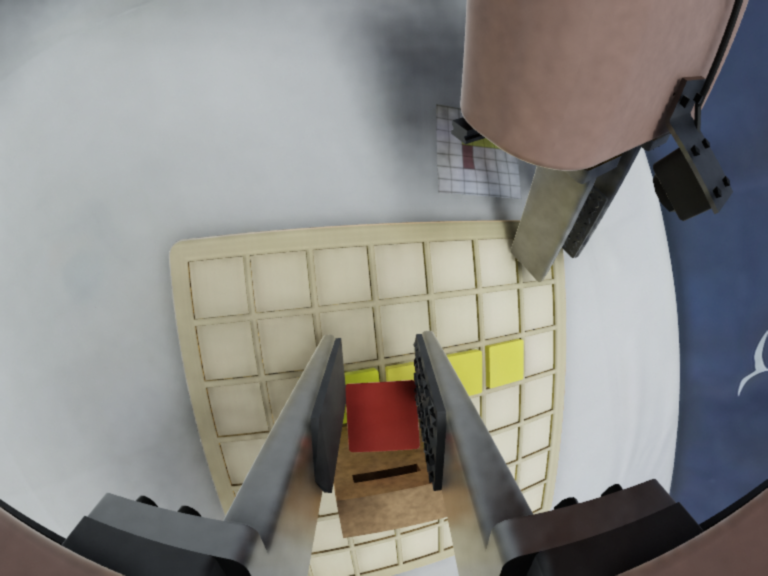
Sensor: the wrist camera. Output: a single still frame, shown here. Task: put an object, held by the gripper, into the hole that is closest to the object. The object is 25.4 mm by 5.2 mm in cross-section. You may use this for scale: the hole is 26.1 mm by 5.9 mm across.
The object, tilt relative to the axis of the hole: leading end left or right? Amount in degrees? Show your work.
Leading end at (384, 450)
20 mm back along its center line: (381, 396)
If it were straight, that would be at (380, 400)
The difference has a component of 1.5 px right
At about 2.83 px/mm, that's 1.5 / 2.83 = 0.5 mm
Its back end leans asin(0.5 / 20) = 1° that way, so its leading end points left
Answer: left, 1 degree
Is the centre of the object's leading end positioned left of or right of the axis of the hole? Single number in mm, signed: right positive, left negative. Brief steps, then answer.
Leading end at (384, 450), hole at (386, 473)
Gap along the axis ≈ 13.0 mm
Pushed straight in, it lands at (387, 478)
Its miss has a component of 0.4 px right
Scale that way ≈ 2.63 px/mm
Offset = 0.4 / 2.63 = 0.2 mm
Answer: 0.2
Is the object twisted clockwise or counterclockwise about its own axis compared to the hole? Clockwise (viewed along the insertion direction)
clockwise
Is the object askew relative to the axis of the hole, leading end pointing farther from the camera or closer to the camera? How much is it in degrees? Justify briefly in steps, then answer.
If it were straight, the object would be seen about 60° from end-on
It's seen about 78° from end-on
Its back end leans 78 - 60 = 18° farther from the camera, so its leading end points closer to the camera
Answer: closer, 18 degrees
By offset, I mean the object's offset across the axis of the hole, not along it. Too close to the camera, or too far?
Too close.
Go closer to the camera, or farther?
Farther.
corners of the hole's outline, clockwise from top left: (352, 475), (416, 463), (421, 470), (354, 483)
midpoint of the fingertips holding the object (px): (379, 367)
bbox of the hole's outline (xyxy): [352, 463, 421, 483]
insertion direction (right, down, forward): [0.08, 1.00, 0.06]
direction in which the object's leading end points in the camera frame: [0.06, 0.96, -0.26]
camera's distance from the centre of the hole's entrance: 14.2 cm
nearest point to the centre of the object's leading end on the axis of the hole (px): (383, 445)
